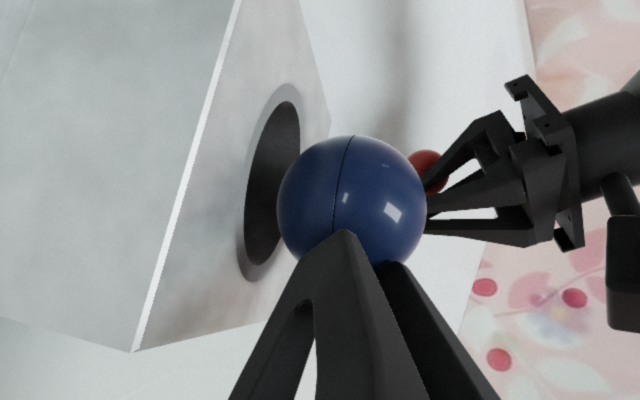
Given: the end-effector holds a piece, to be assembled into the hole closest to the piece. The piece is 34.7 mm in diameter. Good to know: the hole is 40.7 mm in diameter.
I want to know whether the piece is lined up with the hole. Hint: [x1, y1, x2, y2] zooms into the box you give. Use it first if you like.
[180, 0, 510, 330]
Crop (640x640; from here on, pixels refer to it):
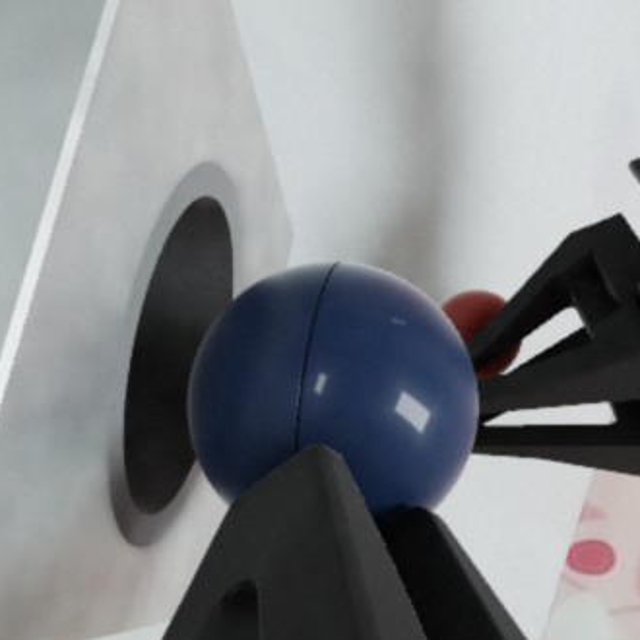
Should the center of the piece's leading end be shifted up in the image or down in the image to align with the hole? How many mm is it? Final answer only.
Up, 4 mm
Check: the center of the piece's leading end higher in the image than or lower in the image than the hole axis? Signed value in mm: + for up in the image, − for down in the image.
-4
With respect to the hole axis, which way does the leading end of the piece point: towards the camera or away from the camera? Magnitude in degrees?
Away, 4.9°
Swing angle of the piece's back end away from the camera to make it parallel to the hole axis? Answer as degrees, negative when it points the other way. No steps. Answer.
4.9
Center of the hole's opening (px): [186, 357]
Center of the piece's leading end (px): [196, 390]
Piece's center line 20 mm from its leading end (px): [352, 408]
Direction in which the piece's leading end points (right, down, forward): [-0.96, -0.10, 0.26]
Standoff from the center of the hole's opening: 2 mm
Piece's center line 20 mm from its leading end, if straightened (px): [351, 422]
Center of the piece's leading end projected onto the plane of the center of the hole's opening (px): [180, 387]
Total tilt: 6.9°
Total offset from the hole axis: 4 mm
